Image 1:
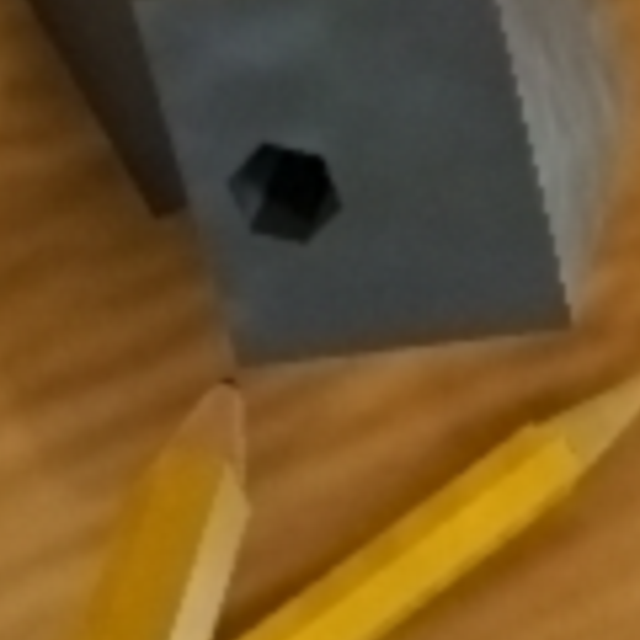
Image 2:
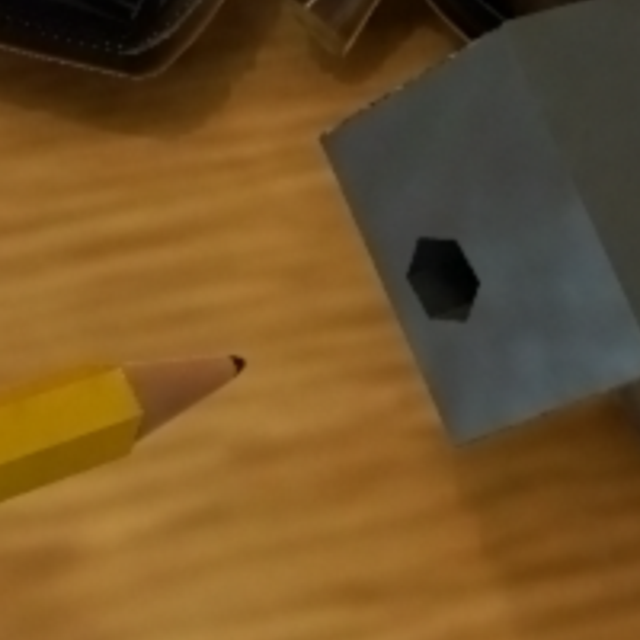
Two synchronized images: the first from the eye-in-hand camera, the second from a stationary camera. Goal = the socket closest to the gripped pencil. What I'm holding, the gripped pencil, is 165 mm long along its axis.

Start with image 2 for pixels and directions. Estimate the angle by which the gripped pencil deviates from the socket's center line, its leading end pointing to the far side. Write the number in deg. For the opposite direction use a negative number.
+3

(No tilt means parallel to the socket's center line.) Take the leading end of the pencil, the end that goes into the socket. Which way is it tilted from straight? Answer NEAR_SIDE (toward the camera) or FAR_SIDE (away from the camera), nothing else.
FAR_SIDE

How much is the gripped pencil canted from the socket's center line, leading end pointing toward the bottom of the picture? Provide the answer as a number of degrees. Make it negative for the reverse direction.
+1

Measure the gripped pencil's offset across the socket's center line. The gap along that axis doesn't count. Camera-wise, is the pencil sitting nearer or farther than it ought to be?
nearer

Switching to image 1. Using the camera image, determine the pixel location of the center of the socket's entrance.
(284, 193)

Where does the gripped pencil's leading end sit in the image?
(229, 383)

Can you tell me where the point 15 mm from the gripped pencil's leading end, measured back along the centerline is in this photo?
(190, 500)

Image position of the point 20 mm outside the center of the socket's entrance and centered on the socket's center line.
(226, 332)

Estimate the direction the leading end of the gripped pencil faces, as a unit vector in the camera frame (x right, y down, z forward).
[0.19, -0.54, 0.82]

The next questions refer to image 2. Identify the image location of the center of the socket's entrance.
(442, 279)

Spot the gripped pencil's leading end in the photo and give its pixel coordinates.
(242, 362)

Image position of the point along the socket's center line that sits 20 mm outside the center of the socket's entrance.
(282, 339)

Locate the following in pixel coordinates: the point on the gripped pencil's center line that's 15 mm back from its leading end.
(102, 410)

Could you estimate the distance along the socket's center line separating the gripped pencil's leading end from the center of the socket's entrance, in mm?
26 mm

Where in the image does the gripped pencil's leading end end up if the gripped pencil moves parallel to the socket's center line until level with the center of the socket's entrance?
(455, 282)

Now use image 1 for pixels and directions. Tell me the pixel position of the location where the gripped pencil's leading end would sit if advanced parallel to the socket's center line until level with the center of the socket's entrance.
(304, 199)
